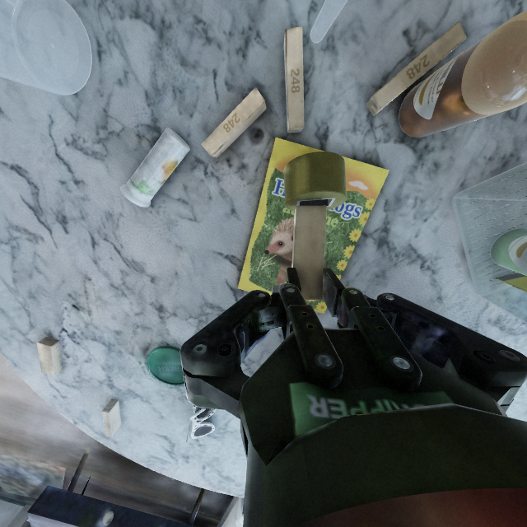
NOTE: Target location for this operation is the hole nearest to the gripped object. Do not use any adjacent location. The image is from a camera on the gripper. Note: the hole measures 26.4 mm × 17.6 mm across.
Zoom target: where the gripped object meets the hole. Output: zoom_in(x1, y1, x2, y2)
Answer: zoom_in(230, 150, 410, 330)
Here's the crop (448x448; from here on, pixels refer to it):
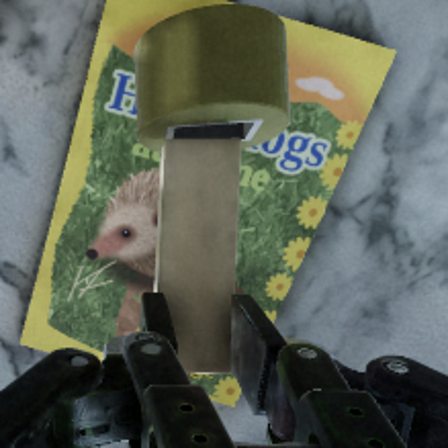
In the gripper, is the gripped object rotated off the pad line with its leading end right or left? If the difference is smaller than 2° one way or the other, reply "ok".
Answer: ok
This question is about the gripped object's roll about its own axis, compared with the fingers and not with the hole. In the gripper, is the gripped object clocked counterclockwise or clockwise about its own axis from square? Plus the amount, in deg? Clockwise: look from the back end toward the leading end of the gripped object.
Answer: counterclockwise, 3°
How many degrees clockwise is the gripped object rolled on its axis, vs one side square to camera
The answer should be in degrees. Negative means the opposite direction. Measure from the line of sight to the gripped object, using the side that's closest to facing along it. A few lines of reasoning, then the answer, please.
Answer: Across its leading end, its midline runs from [162, 145] to [236, 145]
Square to the camera, that would run from [162, 146] to [237, 143]
So it's rolled about 9° clockwise
Final answer: 9
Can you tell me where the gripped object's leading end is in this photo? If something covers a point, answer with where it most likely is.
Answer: [199, 145]
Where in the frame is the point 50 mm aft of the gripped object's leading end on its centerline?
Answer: [197, 292]
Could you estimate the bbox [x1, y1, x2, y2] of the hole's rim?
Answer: [171, 121, 255, 143]
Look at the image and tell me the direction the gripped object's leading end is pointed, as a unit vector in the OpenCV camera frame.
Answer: [0.03, -1.00, 0.05]
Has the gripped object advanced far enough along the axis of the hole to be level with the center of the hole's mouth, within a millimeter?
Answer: no
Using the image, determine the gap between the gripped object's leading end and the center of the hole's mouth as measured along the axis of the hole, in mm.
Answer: 6.0 mm
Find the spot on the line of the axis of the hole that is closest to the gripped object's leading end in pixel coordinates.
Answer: [211, 150]
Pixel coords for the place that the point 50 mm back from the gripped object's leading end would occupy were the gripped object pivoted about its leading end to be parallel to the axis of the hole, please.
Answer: [205, 292]
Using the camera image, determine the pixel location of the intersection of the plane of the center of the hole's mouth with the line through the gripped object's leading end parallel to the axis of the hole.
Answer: [198, 128]
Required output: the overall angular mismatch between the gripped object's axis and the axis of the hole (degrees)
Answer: 3°
